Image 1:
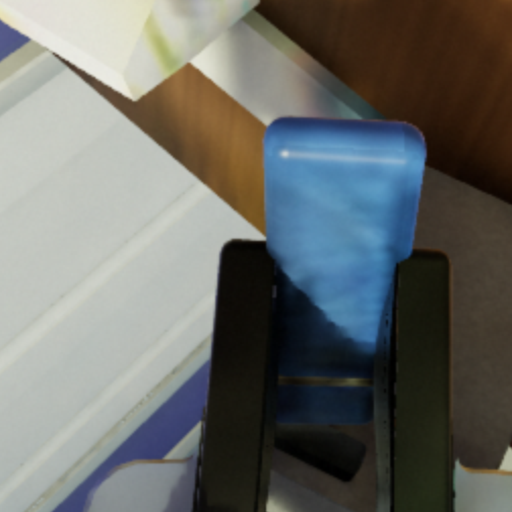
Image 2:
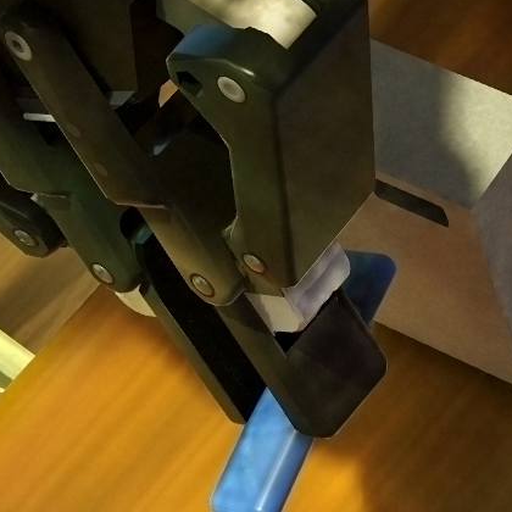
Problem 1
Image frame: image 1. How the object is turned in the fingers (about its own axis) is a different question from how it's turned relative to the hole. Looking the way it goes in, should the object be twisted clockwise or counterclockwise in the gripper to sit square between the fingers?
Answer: It should be twisted clockwise in the gripper.

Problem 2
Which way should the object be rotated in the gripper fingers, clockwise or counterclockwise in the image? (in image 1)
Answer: Clockwise

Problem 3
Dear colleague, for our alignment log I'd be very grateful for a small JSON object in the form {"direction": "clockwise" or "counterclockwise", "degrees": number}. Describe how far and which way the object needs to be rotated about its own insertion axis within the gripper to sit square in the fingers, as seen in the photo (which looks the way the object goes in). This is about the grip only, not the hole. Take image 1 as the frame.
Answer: {"direction": "clockwise", "degrees": 4}

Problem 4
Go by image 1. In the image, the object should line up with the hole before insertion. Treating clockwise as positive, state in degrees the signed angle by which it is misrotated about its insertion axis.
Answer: -27°

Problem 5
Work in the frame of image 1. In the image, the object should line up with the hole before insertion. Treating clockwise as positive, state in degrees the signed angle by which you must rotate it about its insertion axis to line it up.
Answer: +27°

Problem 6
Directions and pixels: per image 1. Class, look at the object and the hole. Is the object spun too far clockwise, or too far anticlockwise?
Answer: anticlockwise

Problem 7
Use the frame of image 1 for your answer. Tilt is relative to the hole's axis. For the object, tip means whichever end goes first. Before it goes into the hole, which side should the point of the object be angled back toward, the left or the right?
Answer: It should be angled back toward the left.

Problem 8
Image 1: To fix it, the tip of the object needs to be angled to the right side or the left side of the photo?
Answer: It needs to be angled to the left side.

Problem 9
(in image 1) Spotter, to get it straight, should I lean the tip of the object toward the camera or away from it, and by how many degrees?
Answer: Away from the camera, 10°
